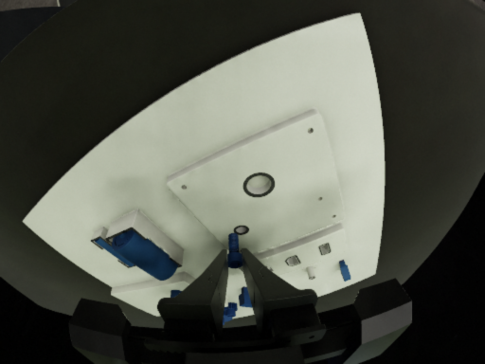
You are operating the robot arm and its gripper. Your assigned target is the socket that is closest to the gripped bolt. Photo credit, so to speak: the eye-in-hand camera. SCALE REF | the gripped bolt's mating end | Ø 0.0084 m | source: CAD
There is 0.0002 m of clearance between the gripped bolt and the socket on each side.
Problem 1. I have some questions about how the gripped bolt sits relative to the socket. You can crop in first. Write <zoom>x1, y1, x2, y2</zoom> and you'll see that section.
<zoom>180, 180, 280, 280</zoom>
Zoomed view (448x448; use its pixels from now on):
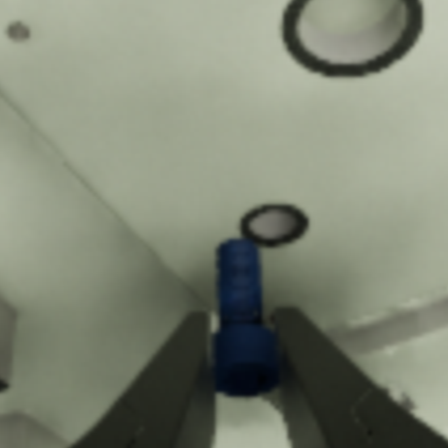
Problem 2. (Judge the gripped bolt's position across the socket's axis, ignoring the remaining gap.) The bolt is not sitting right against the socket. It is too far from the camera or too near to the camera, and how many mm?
Too far from the camera, by 6 mm.
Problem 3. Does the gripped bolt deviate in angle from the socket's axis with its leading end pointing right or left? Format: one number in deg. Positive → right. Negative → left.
0
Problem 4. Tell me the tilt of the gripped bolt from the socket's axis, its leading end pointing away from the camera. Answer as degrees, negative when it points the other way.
+1
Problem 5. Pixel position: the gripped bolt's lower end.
[238, 250]
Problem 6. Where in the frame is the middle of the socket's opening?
[273, 225]
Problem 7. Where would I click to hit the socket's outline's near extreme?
[273, 210]
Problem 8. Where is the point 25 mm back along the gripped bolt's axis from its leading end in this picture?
[245, 362]
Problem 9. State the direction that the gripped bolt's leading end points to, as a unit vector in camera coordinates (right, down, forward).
[-0.08, -0.61, 0.79]
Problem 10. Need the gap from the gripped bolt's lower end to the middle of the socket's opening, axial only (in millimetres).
1 mm
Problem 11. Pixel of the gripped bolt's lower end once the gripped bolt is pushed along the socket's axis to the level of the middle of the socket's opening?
[238, 248]
